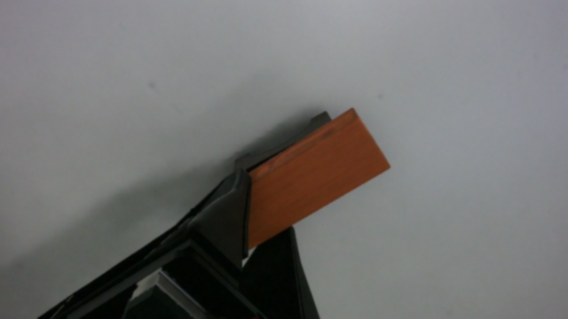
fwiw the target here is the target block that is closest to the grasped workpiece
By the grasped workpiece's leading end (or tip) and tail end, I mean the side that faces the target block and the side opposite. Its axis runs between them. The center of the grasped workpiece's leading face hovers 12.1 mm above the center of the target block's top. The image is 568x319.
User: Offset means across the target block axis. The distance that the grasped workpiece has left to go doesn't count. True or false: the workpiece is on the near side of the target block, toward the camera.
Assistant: True

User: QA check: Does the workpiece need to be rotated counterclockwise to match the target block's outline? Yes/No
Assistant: No

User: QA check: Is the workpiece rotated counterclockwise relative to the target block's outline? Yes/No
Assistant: Yes

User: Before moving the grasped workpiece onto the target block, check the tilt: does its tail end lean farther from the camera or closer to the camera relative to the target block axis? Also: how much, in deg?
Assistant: Farther, 9 deg

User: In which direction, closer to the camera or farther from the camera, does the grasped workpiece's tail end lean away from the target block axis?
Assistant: Farther

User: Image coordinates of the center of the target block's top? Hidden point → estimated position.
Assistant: [295, 174]

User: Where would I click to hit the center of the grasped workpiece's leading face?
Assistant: [289, 179]

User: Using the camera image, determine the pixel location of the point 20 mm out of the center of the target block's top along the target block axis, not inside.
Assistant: [297, 189]

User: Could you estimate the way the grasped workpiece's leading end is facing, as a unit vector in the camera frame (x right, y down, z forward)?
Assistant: [-0.04, -0.46, 0.89]

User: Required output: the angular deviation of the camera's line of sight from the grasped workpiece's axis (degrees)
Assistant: 30 deg

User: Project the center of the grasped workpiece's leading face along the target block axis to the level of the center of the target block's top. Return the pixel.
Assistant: [287, 170]

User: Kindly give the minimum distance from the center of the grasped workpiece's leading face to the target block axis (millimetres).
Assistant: 4 mm
